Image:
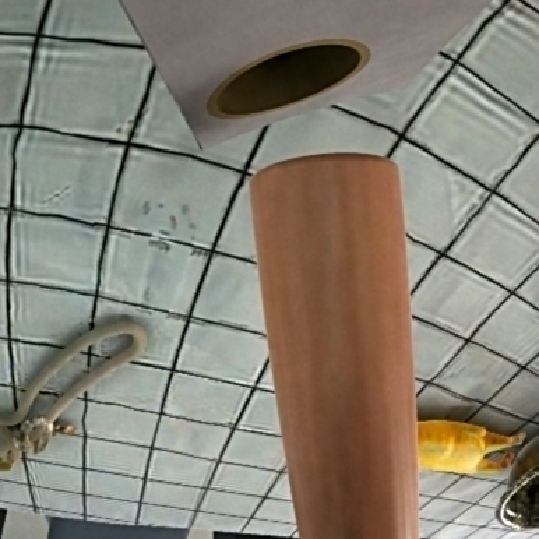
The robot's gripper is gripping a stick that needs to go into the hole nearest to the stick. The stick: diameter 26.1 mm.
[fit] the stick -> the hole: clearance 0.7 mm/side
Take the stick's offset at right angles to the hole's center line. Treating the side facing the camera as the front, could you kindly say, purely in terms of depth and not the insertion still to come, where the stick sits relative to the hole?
In front of it
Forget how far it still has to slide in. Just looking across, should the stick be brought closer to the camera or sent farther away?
farther away
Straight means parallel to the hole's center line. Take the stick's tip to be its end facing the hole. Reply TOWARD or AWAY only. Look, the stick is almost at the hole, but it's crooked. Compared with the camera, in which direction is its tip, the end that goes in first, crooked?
AWAY
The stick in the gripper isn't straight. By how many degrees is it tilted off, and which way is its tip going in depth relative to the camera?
4°, tip away from the camera
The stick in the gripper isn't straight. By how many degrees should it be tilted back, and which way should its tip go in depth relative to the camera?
4°, tip toward the camera
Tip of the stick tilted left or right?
Right
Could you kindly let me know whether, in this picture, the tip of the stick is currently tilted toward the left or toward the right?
The tip is tilted toward the right.
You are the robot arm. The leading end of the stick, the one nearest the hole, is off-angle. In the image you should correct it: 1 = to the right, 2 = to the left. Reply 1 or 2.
2
